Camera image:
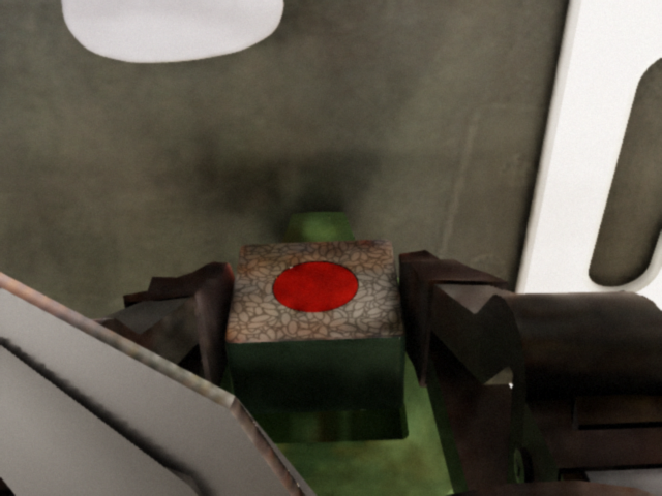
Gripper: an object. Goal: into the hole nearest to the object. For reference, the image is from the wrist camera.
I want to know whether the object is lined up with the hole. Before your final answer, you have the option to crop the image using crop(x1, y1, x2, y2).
crop(200, 176, 520, 496)
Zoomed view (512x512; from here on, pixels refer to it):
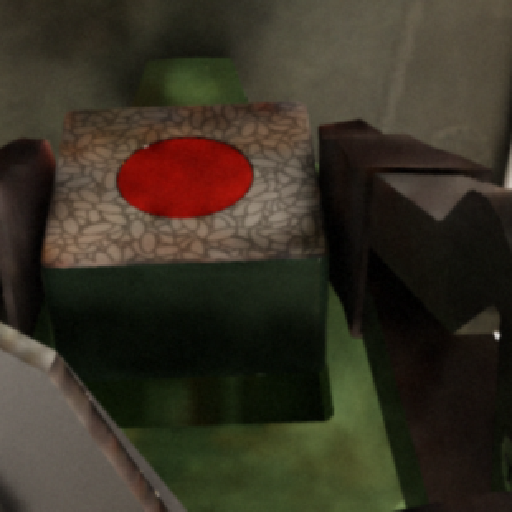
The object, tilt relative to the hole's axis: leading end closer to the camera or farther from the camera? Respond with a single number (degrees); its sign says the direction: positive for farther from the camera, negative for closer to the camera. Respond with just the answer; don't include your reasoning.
-4
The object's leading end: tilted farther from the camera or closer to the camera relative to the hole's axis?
closer
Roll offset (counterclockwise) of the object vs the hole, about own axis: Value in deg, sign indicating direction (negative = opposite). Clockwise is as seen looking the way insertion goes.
0
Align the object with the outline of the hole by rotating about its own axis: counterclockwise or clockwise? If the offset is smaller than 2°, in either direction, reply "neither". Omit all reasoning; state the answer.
neither
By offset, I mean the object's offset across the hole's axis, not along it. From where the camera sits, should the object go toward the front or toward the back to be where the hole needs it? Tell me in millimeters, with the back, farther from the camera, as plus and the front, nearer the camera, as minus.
-4 mm
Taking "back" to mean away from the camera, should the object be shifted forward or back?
forward
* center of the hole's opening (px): (192, 320)
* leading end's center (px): (191, 288)
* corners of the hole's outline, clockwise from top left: (73, 235), (309, 227), (335, 421), (52, 431)
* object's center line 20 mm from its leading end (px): (185, 178)
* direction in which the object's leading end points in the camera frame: [0.04, 0.84, 0.54]
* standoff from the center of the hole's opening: 2 mm
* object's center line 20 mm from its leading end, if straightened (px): (185, 185)
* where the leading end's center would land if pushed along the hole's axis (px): (192, 298)
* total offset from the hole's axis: 4 mm
